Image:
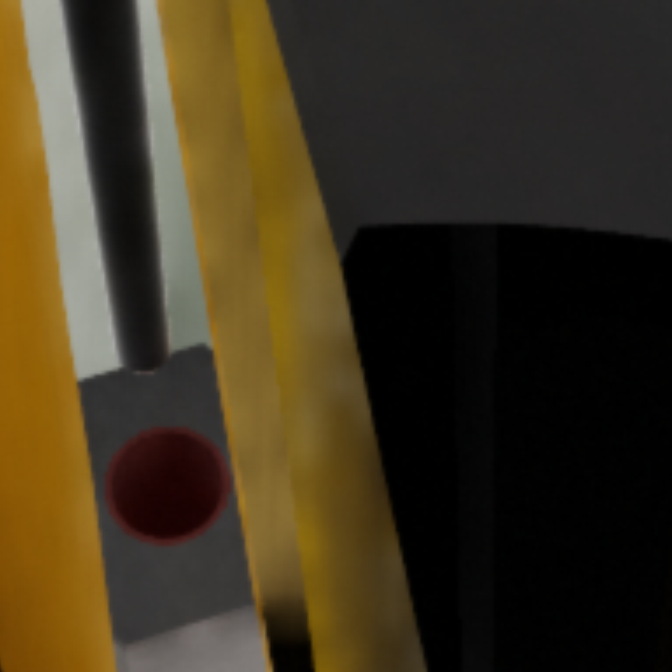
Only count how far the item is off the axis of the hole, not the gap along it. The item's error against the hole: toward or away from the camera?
Away

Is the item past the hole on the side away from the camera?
Yes

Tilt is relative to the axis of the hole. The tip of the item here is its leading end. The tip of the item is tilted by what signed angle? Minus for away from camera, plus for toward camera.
+5°

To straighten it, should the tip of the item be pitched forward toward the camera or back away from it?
The tip should be pitched back away from the camera.

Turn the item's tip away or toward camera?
away
